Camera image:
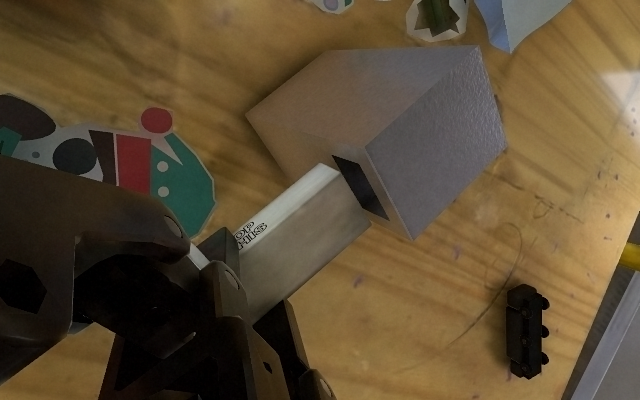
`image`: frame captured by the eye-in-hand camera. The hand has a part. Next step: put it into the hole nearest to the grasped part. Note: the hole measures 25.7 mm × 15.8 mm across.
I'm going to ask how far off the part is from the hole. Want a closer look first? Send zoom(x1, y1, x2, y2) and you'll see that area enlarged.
zoom(190, 70, 420, 300)
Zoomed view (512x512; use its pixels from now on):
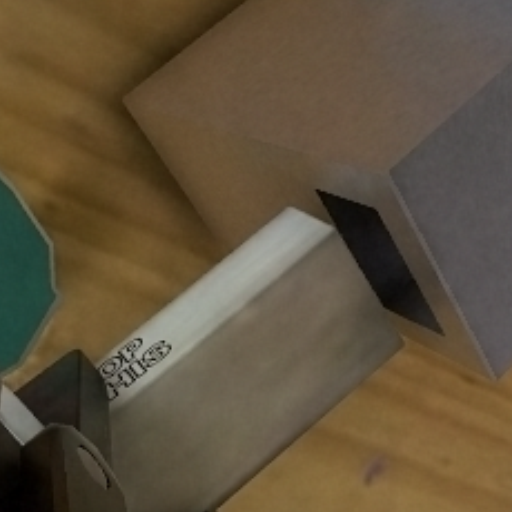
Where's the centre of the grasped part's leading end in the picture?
x=348, y=274
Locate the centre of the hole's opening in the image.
x=380, y=262
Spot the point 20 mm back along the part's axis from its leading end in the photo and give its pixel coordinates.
x=250, y=357
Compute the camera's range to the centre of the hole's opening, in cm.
14.2 cm
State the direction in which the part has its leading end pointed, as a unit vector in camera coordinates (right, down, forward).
[0.76, -0.63, 0.18]
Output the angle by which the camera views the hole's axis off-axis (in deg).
71
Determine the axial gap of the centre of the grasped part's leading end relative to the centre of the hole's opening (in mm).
3.1
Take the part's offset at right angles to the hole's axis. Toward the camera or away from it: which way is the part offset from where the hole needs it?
Away
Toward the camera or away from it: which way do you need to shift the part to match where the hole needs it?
Toward
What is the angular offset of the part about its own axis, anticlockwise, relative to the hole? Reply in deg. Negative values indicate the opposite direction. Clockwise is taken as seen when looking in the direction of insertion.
2
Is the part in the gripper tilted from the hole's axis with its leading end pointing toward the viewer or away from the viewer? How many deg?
4 deg toward
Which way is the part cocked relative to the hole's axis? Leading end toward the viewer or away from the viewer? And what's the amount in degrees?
4 deg toward
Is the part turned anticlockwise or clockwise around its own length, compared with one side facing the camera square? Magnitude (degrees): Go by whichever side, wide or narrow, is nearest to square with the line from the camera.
33 deg clockwise
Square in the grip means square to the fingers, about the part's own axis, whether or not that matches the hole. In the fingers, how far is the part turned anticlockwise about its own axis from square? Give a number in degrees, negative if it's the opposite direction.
-11
